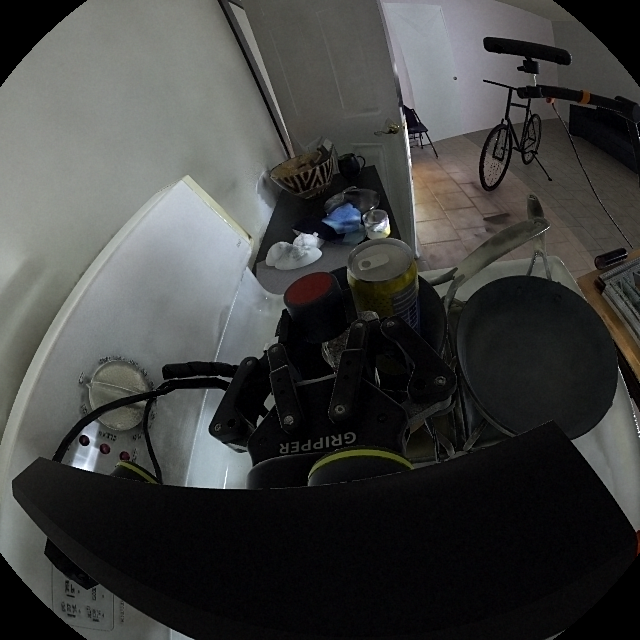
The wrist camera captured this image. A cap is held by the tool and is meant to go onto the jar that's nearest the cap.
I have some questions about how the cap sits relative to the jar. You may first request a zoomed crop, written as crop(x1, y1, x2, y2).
crop(260, 250, 390, 380)
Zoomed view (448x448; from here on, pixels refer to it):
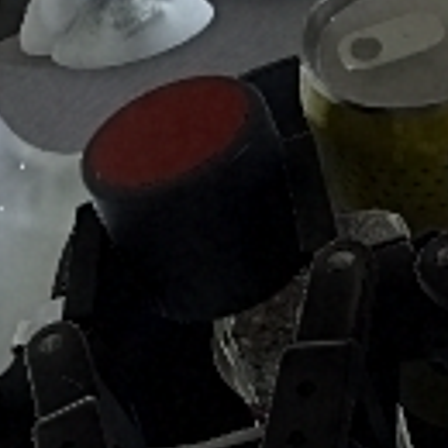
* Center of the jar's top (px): [277, 303]
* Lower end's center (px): [224, 248]
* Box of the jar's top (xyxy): [211, 248, 344, 362]
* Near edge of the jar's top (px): [302, 355]
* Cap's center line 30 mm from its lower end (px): [174, 144]
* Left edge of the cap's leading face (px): [134, 289]
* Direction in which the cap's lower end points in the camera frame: [0.35, 0.71, 0.61]
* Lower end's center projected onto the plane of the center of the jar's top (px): [252, 307]
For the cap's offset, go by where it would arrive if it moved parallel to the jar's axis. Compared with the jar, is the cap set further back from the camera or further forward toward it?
Further back
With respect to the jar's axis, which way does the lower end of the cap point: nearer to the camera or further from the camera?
Nearer
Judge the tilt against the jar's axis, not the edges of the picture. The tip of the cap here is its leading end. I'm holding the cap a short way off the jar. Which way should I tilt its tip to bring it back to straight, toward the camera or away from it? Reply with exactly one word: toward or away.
away
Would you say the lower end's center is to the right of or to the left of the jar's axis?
Left
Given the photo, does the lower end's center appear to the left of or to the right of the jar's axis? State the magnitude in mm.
Left, 5.9 mm
